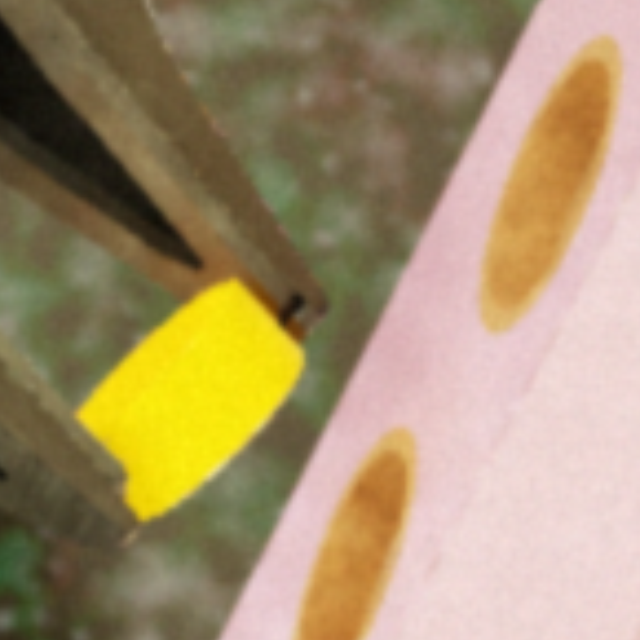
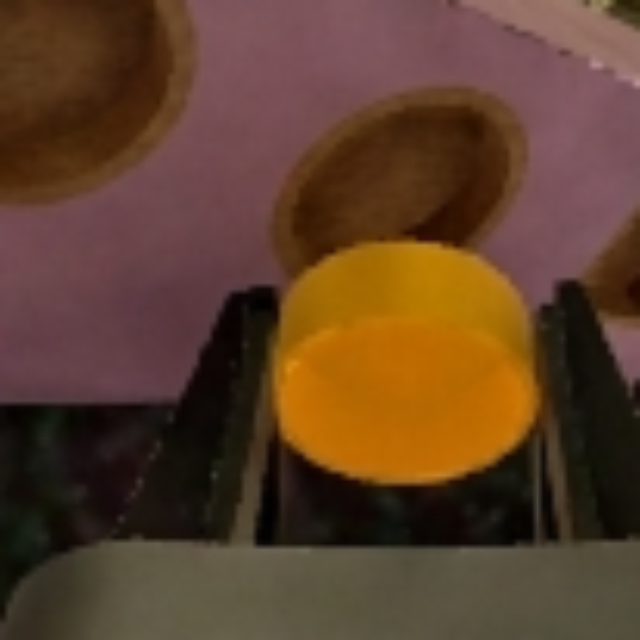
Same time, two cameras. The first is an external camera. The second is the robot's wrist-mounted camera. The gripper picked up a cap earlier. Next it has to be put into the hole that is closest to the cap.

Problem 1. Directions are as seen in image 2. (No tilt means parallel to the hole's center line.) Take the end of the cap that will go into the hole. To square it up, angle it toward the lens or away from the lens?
Toward the lens

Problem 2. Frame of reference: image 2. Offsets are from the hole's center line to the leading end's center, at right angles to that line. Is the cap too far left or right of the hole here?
left

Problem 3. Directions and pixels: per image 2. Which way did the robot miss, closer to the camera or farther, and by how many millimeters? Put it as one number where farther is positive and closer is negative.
-4 mm

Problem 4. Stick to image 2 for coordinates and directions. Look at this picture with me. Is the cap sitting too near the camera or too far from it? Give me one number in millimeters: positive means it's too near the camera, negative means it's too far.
+4 mm

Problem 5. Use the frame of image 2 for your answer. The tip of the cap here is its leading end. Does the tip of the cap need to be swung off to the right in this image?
No.

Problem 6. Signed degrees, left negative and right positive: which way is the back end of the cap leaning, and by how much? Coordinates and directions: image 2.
-21.5°

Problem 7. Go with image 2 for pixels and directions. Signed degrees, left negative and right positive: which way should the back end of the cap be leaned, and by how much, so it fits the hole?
+21.5°
